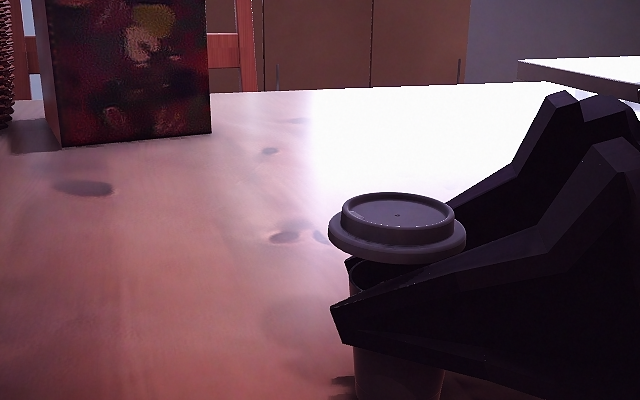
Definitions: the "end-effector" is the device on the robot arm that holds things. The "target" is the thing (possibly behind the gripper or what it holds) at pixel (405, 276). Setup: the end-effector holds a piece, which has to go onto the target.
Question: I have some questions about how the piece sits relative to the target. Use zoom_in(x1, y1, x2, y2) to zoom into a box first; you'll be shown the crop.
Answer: zoom_in(290, 90, 540, 340)
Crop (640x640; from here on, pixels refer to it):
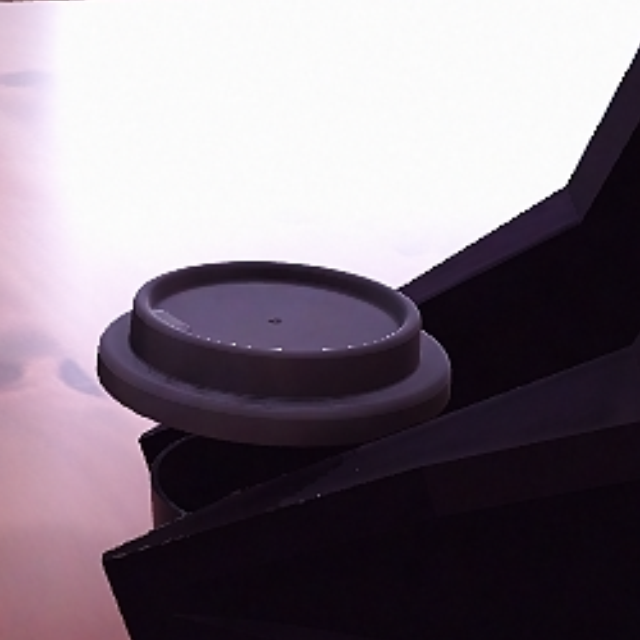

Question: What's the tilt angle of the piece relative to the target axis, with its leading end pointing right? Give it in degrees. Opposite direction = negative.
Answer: -1

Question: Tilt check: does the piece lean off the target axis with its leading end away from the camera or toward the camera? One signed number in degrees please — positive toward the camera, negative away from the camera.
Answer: 0
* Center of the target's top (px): [295, 478]
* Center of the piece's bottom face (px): [271, 375]
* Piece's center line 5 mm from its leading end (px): [274, 330]
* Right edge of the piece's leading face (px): [449, 389]
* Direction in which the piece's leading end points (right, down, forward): [-0.03, 0.95, 0.32]
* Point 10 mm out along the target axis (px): [300, 391]
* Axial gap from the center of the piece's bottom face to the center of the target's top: 12 mm
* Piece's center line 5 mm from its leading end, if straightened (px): [273, 330]
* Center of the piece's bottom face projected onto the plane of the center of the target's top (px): [266, 477]
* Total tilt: 1°
